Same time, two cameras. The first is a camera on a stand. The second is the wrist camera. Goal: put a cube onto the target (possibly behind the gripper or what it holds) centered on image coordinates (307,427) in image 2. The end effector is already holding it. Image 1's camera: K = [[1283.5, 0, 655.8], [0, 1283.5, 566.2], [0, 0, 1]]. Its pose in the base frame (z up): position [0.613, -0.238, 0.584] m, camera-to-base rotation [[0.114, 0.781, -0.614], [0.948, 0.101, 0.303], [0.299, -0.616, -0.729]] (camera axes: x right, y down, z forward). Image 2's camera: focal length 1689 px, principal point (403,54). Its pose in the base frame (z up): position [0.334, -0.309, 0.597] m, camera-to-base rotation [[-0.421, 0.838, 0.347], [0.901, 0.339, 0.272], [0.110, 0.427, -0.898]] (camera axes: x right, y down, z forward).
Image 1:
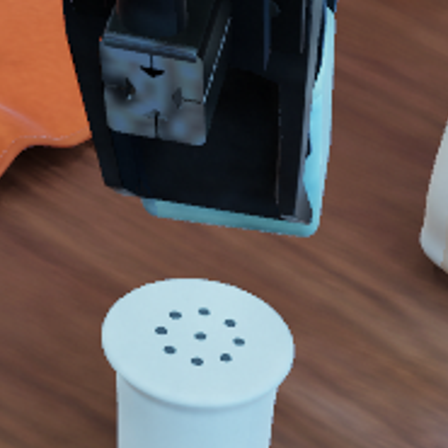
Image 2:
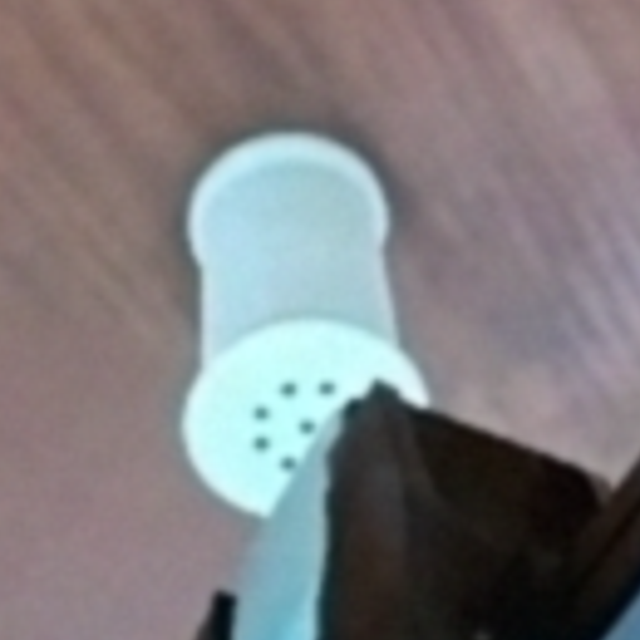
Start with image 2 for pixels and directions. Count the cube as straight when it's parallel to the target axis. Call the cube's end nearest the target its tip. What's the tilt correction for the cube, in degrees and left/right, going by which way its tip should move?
5° left
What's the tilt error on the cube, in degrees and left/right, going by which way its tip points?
5° right
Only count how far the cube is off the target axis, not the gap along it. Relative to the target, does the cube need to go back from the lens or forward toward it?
Back from the lens, 5.6 mm.
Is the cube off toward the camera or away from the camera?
toward the camera
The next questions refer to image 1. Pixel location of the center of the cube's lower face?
(240,181)
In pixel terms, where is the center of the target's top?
(200,336)
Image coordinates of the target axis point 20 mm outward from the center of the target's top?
(205,237)
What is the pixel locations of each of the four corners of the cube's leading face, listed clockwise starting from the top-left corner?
(167,120), (329,145), (316,244), (141,220)
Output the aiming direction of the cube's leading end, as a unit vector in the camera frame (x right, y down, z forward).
[-0.23, 0.60, 0.77]
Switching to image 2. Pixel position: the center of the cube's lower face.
(389,521)
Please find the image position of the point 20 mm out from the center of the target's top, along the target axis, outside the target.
(318,540)
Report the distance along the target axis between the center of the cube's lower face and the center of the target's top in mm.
24.9 mm
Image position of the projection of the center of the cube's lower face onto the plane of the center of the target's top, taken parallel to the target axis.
(367,380)
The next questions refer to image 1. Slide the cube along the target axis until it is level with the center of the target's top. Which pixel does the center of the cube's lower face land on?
(231,304)
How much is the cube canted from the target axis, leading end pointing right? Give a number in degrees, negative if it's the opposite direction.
+4
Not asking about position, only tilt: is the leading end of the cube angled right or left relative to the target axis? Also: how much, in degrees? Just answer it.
4 degrees right
